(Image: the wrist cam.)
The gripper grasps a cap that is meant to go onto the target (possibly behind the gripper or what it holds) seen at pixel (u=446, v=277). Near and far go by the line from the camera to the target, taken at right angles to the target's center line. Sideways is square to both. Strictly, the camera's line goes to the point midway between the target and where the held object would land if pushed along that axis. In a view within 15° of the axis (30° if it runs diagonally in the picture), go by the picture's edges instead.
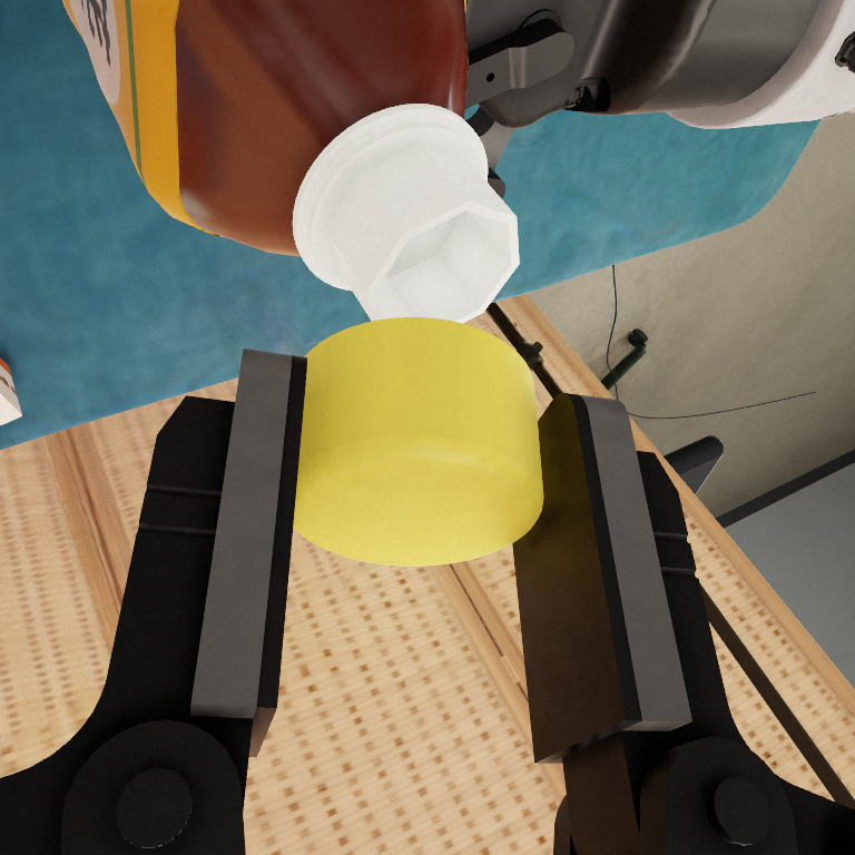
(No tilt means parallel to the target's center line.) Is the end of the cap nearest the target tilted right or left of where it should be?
right
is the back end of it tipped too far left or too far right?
left
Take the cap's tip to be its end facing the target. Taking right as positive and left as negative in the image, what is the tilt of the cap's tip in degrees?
25°
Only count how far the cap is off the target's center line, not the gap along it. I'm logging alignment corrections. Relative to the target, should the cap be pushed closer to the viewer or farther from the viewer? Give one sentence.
It should be pushed farther from the viewer.
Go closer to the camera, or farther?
Farther.
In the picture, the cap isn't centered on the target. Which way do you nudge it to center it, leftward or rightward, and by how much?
Rightward, 12.8 mm
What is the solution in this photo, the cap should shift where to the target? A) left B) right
B
